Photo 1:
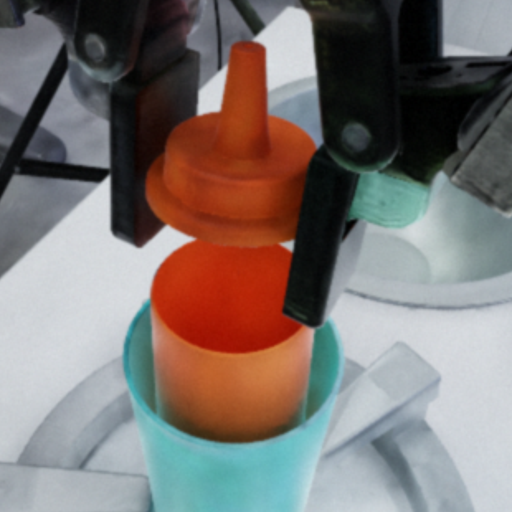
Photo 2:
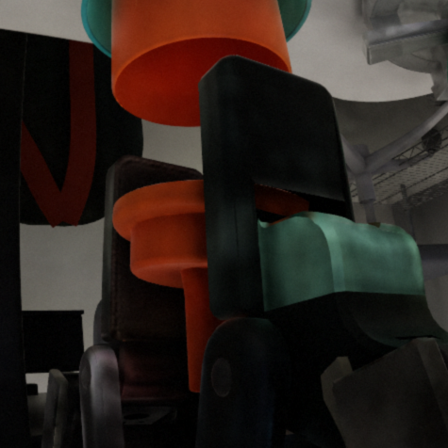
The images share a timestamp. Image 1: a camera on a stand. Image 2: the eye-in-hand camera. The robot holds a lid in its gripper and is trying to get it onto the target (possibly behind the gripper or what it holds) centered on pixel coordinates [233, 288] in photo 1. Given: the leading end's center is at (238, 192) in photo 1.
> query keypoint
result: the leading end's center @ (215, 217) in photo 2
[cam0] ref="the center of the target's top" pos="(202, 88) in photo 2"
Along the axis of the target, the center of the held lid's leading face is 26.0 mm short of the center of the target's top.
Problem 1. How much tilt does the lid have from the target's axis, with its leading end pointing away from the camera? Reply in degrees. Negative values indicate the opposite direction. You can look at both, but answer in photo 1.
-8
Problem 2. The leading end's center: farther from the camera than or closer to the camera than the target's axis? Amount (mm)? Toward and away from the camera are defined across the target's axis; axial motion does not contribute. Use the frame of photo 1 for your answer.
farther, 0.3 mm
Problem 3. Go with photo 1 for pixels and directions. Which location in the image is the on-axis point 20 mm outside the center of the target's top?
(236, 216)
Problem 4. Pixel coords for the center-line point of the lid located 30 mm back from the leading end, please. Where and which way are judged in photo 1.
(248, 46)
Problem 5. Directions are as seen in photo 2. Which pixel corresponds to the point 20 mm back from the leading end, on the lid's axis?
(210, 332)
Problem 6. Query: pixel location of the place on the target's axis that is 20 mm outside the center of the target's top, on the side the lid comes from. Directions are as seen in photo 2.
(213, 185)
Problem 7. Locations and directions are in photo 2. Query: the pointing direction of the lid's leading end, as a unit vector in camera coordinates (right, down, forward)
[0.05, -0.94, 0.33]
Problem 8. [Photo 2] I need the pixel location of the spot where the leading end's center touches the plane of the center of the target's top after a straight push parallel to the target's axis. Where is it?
(201, 88)
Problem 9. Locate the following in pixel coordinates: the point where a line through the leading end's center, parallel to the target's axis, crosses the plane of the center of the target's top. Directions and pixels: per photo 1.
(235, 287)
